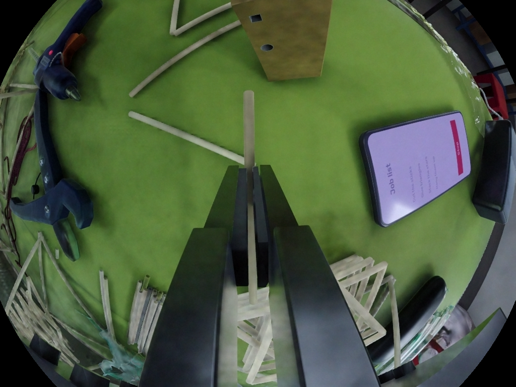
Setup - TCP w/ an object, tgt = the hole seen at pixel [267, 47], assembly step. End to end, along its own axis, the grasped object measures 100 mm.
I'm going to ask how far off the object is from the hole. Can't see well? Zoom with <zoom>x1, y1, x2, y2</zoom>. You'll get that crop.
<zoom>150, 30, 330, 210</zoom>
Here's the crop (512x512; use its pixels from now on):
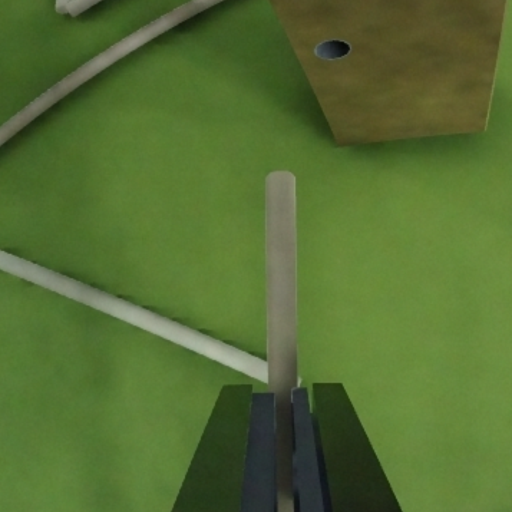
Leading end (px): [280, 174]
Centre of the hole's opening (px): [332, 49]
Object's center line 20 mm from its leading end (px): [281, 310]
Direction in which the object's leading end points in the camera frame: [-0.01, -0.98, -0.19]
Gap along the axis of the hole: 26 mm
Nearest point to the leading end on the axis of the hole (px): [351, 182]
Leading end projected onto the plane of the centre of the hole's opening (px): [266, 36]

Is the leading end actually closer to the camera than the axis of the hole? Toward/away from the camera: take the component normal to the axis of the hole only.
Yes

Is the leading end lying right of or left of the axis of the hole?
Left

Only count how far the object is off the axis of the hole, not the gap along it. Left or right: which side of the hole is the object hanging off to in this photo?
left

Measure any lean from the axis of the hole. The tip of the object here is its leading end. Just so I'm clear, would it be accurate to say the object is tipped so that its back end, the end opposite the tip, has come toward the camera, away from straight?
No

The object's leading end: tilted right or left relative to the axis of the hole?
Right

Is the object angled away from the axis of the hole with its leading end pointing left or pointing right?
Right
